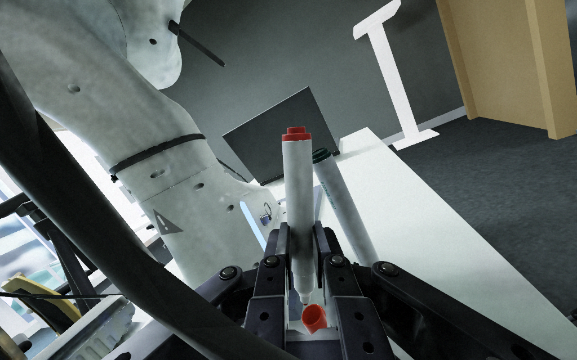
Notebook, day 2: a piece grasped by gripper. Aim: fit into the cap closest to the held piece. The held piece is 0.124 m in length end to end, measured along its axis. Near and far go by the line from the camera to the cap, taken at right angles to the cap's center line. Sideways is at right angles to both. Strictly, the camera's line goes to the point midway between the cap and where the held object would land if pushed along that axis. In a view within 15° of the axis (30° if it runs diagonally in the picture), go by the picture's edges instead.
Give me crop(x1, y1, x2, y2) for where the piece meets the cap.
crop(270, 260, 370, 360)
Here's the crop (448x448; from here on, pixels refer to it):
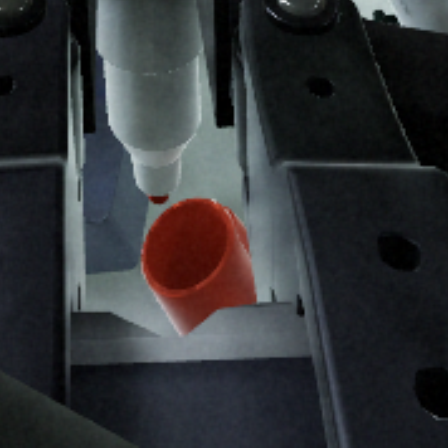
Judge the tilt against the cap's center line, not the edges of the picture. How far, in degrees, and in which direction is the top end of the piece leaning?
23° to the right
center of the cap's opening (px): x=186, y=244
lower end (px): x=158, y=200
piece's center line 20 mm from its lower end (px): x=153, y=93
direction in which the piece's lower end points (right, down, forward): [0.06, 0.97, 0.22]
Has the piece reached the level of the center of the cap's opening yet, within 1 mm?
no
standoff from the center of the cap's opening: 0.0102 m
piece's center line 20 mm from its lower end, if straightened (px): x=101, y=109
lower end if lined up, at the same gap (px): x=159, y=200
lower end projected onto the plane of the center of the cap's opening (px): x=186, y=244
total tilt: 24°
